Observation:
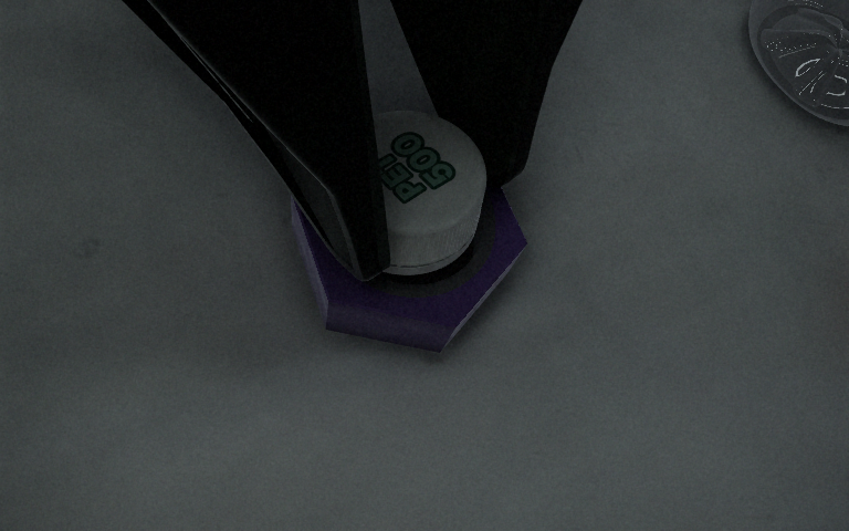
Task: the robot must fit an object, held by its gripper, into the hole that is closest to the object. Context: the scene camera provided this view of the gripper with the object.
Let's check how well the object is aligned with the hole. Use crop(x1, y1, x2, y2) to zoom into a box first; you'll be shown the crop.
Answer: crop(270, 90, 610, 430)
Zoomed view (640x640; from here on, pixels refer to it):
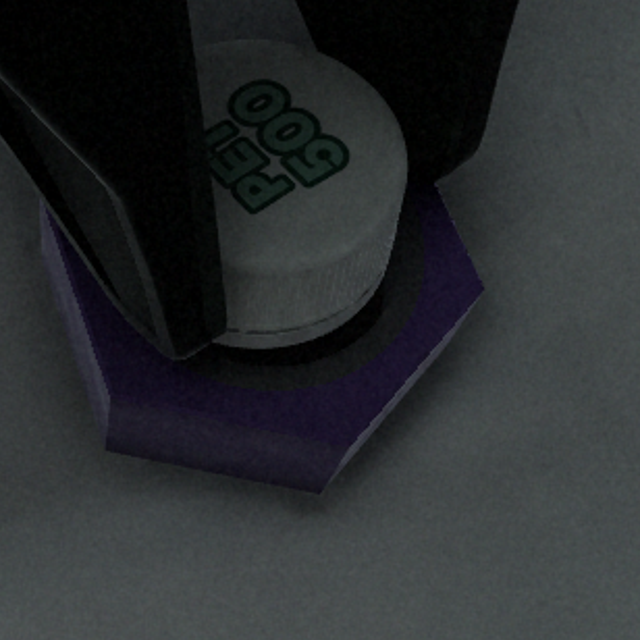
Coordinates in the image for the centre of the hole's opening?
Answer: [266, 238]
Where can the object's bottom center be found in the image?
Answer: [253, 229]
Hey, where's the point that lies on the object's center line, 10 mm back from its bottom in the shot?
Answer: [259, 173]
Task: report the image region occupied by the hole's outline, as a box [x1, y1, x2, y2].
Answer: [126, 120, 400, 366]
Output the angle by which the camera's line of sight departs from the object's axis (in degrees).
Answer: 35 degrees
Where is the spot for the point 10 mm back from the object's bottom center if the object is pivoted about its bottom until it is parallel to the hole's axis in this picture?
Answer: [266, 183]
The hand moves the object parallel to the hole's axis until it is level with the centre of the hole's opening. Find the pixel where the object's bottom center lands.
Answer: [249, 245]
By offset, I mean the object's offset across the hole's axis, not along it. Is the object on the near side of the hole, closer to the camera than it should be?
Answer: Yes
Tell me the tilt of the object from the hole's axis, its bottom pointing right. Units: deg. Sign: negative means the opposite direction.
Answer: 6
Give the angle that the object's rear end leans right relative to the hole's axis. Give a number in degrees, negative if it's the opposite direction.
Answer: -6
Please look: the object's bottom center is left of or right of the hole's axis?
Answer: Left
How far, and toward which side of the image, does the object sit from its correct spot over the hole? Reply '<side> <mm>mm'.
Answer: left 1.6mm
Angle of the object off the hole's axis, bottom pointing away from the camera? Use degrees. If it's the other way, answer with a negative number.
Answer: -5
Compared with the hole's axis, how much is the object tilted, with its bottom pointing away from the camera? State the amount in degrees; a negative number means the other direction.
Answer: -5
